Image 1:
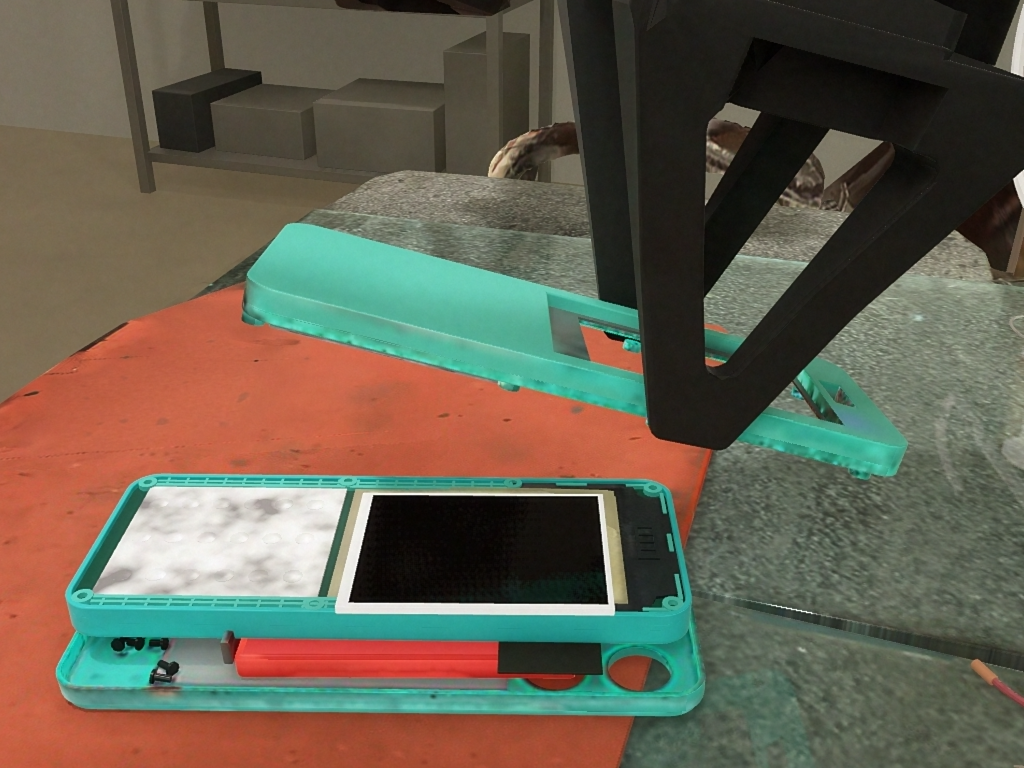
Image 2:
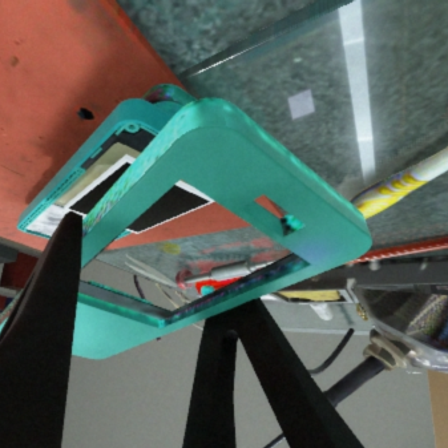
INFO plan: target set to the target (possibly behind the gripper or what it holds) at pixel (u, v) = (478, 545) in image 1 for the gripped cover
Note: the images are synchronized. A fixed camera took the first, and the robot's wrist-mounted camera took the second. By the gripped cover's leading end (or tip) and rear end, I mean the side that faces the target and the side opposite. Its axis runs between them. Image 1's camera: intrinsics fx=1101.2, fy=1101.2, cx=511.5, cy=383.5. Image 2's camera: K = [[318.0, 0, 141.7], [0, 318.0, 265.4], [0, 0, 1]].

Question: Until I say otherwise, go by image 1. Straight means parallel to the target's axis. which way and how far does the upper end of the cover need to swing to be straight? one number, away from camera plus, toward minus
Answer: -8°
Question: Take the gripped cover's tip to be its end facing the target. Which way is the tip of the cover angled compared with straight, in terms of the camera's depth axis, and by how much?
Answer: Toward the camera, 8°
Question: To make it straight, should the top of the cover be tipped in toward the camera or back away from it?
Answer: It should be tipped 8 degrees in toward the camera.
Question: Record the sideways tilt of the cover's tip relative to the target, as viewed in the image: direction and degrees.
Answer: Left, 15°
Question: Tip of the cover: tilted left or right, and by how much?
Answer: Left by 15°
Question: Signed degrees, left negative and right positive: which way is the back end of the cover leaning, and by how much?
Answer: +15°
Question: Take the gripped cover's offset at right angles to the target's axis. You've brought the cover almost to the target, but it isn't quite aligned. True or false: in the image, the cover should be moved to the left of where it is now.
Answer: True
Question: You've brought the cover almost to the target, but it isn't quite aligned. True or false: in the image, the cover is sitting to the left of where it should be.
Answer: False
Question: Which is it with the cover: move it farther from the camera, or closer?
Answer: Move it closer to the camera, 10.6 mm.
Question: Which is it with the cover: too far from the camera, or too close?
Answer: Too far from the camera, 10.6 mm.
